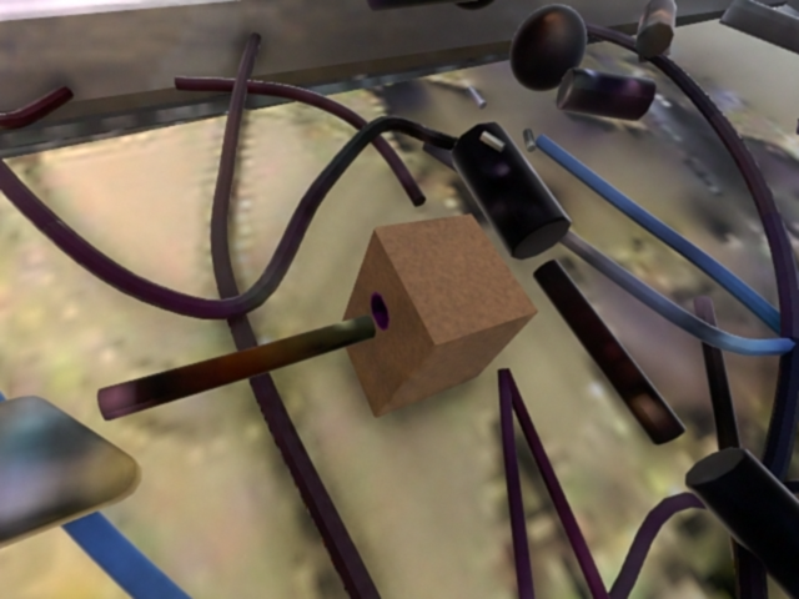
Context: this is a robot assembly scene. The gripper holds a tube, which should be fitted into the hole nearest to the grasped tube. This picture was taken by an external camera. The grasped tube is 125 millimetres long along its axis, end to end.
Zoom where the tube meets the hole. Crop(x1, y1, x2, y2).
crop(220, 210, 430, 420)
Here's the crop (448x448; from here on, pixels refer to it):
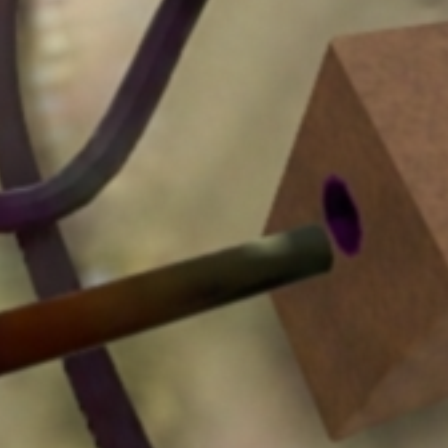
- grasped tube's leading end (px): (322, 247)
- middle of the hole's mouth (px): (341, 216)
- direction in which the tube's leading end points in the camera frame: [0.86, -0.21, 0.47]
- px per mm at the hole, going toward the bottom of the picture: 9.2
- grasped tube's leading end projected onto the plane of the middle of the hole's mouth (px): (370, 234)
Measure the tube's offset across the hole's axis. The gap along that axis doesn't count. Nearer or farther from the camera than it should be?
nearer
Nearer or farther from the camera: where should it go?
farther
